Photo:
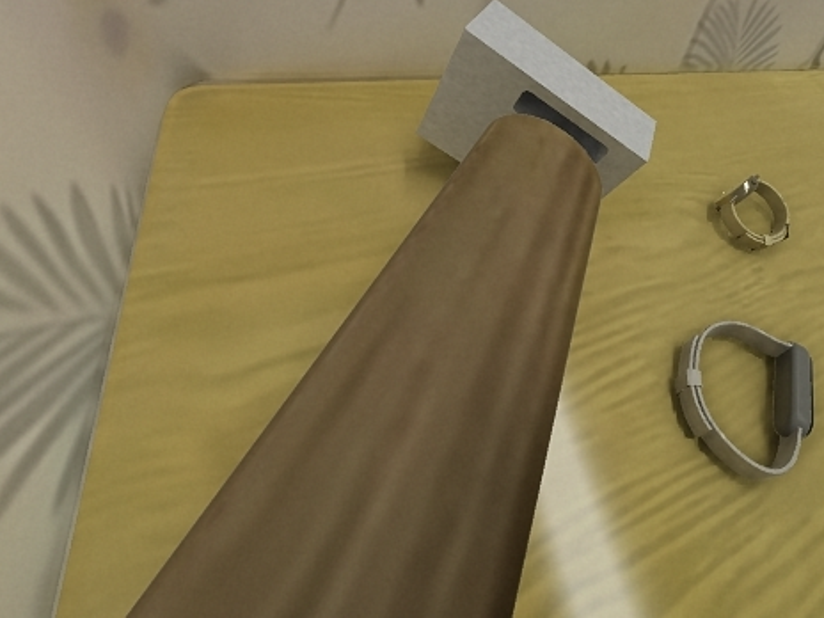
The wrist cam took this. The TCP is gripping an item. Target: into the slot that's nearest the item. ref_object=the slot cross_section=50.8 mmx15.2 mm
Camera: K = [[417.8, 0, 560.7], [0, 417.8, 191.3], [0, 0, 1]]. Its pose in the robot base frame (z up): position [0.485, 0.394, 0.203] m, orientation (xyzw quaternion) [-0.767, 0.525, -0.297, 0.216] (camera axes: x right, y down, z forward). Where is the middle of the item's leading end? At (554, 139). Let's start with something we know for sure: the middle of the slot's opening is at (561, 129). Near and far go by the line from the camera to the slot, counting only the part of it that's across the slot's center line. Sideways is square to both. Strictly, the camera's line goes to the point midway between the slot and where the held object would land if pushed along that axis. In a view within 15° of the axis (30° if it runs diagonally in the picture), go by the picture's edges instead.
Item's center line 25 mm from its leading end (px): (540, 171)
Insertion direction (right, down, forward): [0.27, -0.68, 0.68]
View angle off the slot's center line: 39°
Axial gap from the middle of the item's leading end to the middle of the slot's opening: 26 mm
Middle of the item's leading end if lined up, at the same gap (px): (545, 163)
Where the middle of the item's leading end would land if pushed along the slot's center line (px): (570, 105)
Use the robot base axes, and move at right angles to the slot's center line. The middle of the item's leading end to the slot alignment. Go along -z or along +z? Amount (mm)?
15 mm -z
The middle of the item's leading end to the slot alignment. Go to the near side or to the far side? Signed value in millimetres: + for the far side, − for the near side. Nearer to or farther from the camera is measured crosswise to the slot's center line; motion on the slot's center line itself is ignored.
+15
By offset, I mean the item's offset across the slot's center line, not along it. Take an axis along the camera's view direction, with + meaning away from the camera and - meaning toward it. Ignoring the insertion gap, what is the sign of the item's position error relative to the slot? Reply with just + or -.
-
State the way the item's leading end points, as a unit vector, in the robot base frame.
[0.99, 0.03, -0.15]
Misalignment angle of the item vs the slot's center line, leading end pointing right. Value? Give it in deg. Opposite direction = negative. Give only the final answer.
-1
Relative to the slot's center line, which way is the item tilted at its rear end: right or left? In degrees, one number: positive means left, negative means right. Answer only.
-1
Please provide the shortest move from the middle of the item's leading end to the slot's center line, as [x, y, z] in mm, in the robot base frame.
[0.0, 1.0, -15.0]
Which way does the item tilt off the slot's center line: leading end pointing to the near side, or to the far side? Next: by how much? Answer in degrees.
9° to the far side
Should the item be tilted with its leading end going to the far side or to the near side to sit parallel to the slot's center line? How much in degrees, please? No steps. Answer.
9° to the near side
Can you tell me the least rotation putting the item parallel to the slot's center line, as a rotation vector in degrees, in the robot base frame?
[0, -9, -2]
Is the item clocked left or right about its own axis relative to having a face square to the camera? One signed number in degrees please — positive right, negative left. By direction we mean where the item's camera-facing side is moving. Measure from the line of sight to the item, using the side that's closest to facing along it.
+12
